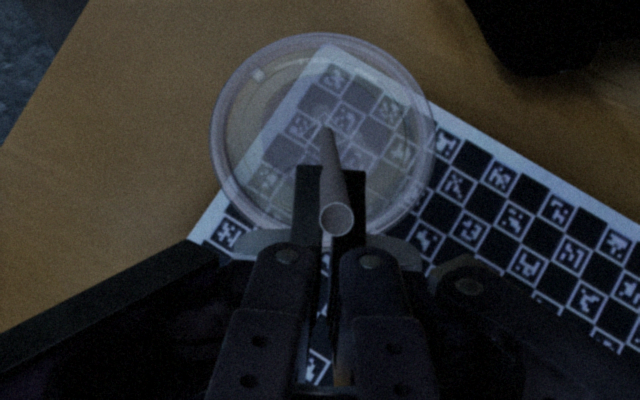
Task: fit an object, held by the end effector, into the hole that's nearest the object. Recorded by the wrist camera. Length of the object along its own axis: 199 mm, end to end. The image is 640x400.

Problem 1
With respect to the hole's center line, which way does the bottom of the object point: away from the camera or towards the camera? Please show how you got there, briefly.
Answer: Bottom at (326, 133)
50 mm back along its center line: (327, 143)
If it were straight, that would be at (333, 87)
The difference has a component of 51.6 px towards the camera
At about 2.51 px/mm, that's 51.6 / 2.51 = 20.6 mm
Its tail end leans asin(20.6 / 50) = 24° that way, so its bottom points away from the camera
Answer: away
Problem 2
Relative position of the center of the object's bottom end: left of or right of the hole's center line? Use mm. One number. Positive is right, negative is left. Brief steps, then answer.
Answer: Bottom at (326, 133), hole at (326, 131)
Gap along the axis ≈ 1.2 mm
Pushed straight in, it lands at (326, 134)
Its miss has a component of 0.4 px right
Scale that way ≈ 2.26 px/mm
Offset = 0.4 / 2.26 = 0.2 mm
Answer: 0.2
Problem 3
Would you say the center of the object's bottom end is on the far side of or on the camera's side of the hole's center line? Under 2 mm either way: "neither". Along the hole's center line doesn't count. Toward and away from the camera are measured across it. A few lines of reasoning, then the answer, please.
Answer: Bottom at (326, 133), hole at (326, 131)
Gap along the axis ≈ 1.2 mm
Pushed straight in, it lands at (326, 134)
Its miss has a component of 2.2 px towards the camera
Scale that way ≈ 2.13 px/mm
Offset = 2.2 / 2.13 = 1.0 mm
Answer: neither
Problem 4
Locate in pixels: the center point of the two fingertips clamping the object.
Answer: (328, 202)
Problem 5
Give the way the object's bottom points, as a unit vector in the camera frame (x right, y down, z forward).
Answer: [0.00, -0.16, 0.99]
